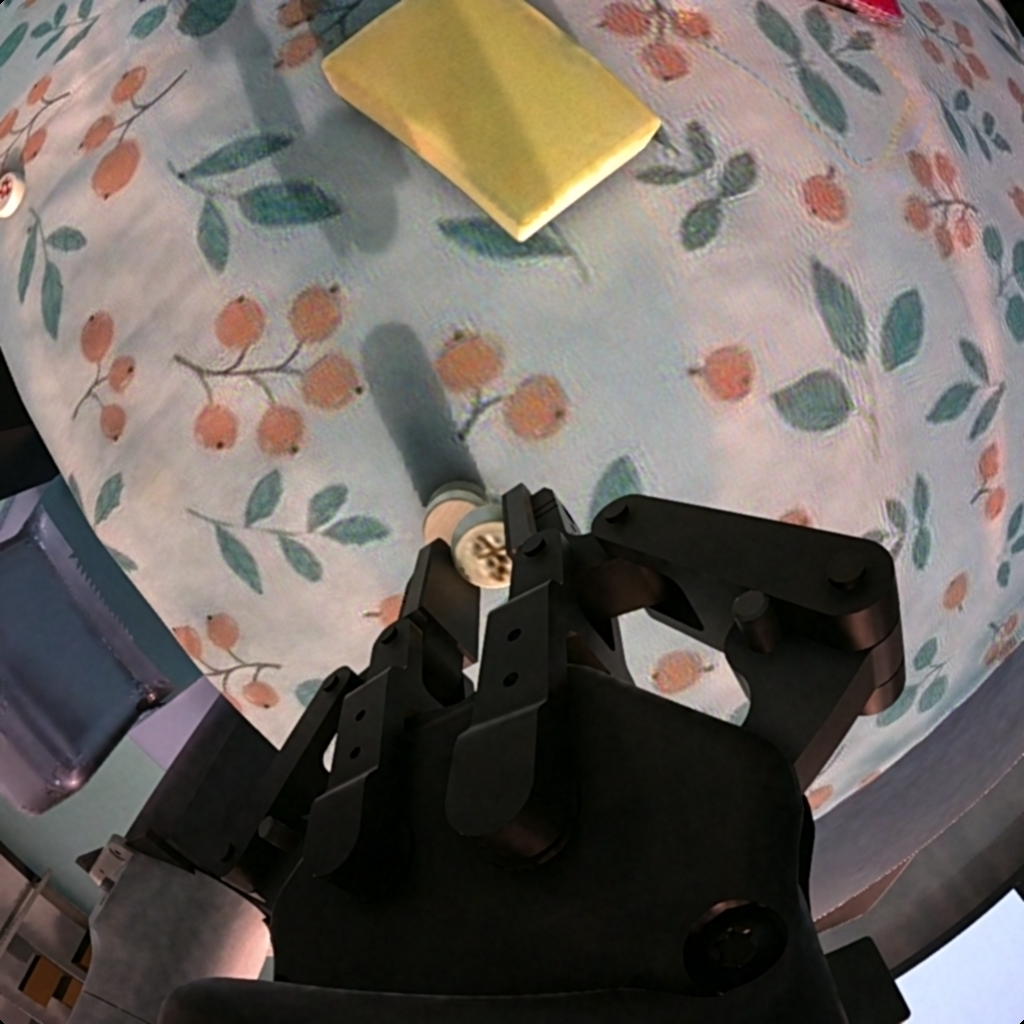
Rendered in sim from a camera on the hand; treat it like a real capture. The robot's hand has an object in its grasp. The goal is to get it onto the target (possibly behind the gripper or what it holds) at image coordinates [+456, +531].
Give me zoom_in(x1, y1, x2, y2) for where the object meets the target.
zoom_in(390, 430, 610, 650)
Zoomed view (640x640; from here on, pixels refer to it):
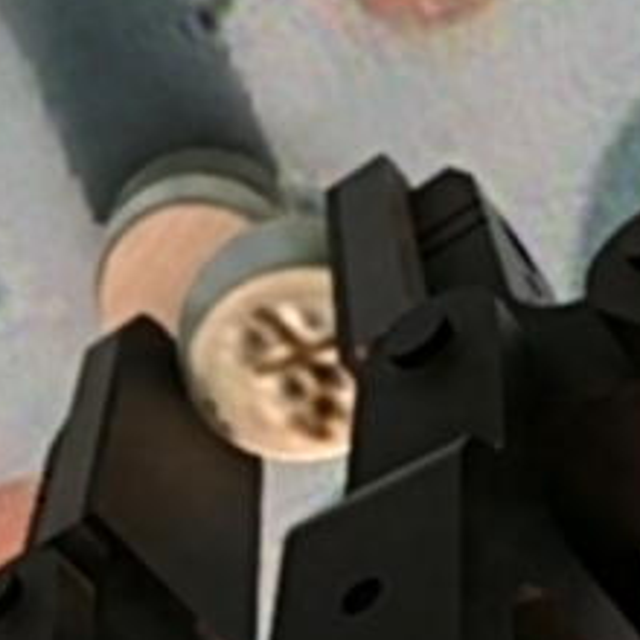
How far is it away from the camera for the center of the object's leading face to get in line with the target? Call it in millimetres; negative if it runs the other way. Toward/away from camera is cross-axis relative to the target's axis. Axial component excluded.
4
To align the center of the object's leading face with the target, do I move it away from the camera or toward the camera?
away
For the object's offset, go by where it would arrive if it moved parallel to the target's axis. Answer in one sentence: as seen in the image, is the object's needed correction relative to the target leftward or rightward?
Its needed correction is leftward.
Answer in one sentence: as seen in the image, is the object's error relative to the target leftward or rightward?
Its error is rightward.
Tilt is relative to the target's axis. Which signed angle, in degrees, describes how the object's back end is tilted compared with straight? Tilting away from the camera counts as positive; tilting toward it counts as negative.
+10.2°
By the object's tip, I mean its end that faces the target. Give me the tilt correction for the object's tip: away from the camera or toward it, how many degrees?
Away from the camera, 10.2°
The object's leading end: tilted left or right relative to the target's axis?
left
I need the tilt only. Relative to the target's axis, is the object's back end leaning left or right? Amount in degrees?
right, 3.6°
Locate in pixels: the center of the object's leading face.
(296, 315)
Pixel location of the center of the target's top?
(194, 294)
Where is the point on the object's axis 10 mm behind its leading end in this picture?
(301, 366)
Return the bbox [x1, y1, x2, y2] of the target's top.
[93, 196, 296, 388]
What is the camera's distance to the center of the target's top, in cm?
16.8 cm
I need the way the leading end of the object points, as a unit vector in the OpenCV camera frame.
[-0.08, -0.46, 0.89]
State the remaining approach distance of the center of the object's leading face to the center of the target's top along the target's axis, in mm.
16 mm
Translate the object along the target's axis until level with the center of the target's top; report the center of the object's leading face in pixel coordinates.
(296, 268)
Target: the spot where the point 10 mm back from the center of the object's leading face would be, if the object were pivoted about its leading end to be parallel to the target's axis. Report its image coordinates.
(297, 349)
